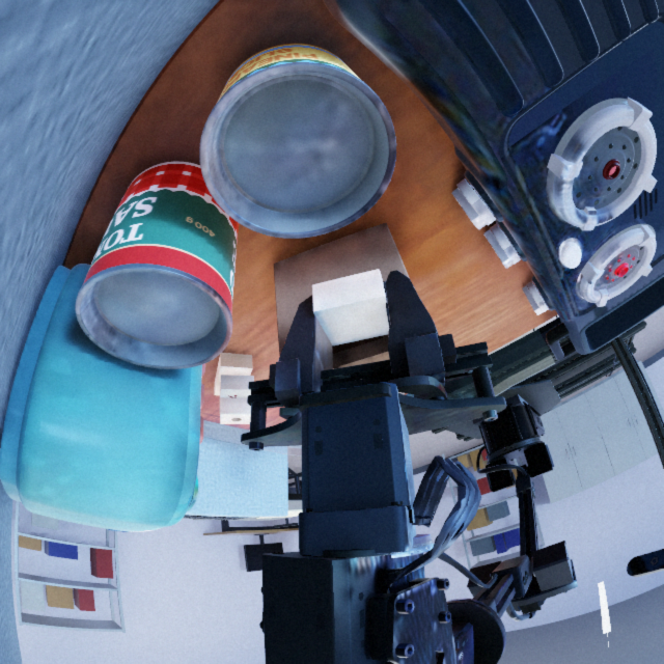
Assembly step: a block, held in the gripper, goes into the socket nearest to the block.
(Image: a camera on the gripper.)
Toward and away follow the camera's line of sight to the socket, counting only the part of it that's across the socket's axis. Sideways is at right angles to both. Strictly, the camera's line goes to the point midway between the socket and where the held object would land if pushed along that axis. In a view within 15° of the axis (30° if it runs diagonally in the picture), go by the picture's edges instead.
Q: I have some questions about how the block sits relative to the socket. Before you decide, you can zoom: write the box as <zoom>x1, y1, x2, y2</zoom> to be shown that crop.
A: <zoom>280, 260, 430, 410</zoom>
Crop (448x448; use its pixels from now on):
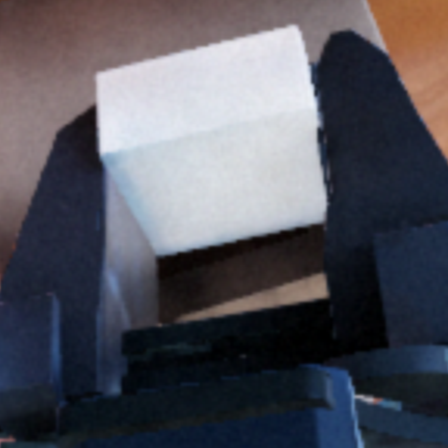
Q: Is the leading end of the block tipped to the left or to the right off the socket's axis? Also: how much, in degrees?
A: 3° left
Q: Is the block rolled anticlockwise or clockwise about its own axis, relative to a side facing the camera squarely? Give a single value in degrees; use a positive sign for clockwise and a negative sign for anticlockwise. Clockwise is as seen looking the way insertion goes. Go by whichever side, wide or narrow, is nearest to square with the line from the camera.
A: +11
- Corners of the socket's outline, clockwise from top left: x=112, y=209, x=286, y=151, x=309, y=232, x=125, y=290
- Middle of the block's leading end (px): x=243, y=198
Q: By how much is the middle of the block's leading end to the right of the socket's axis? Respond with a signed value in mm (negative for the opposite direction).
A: +6.9
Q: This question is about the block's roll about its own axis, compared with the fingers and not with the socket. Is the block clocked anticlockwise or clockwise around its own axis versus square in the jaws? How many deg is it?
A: 2° anticlockwise
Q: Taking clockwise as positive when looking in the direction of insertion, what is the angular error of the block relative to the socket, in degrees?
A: 5°
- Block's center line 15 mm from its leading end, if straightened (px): x=218, y=148
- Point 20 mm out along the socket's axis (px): x=168, y=155
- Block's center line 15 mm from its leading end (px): x=222, y=146
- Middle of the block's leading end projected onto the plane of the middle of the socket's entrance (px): x=247, y=205
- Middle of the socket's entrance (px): x=207, y=220
